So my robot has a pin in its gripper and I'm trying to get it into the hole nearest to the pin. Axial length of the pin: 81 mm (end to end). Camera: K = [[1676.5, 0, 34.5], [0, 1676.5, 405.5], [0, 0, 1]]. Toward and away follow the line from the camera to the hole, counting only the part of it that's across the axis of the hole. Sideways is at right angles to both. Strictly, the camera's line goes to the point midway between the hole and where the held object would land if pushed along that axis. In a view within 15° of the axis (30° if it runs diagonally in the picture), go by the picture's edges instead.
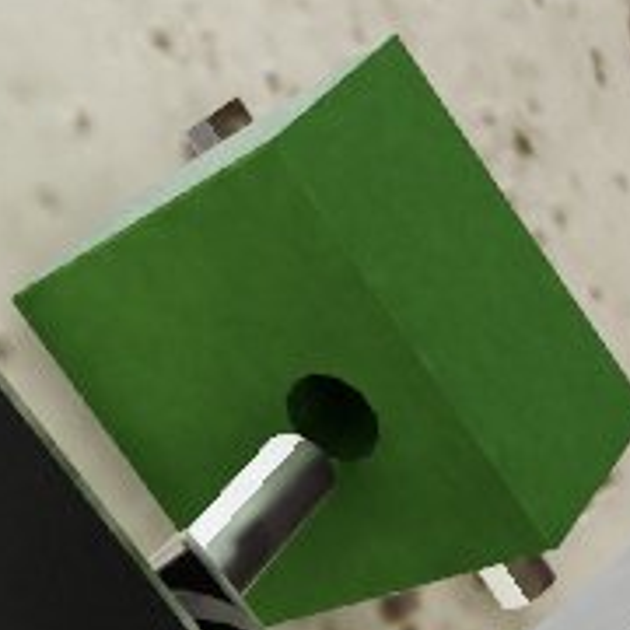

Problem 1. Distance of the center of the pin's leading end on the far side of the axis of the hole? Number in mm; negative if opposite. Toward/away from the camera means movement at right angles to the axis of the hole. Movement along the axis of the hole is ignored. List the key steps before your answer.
Leading end at (301, 466), hole at (332, 418)
Gap along the axis ≈ 1.5 mm
Pushed straight in, it lands at (307, 459)
Its miss has a component of 46.6 px farther from the camera
Scale that way ≈ 6.08 px/mm
Offset = 46.6 / 6.08 = 7.7 mm
Final answer: +7.7

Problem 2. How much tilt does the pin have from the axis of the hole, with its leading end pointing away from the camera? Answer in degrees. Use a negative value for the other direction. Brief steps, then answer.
If it were straight, the pin would be seen about 47° from end-on
It's seen about 51° from end-on
Its back end leans 51 - 47 = 4° farther from the camera, so its leading end points closer to the camera
Final answer: -4
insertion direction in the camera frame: [0.59, -0.53, 0.62]
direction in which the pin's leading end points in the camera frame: [0.60, -0.56, 0.57]
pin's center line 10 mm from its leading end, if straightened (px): (258, 514)
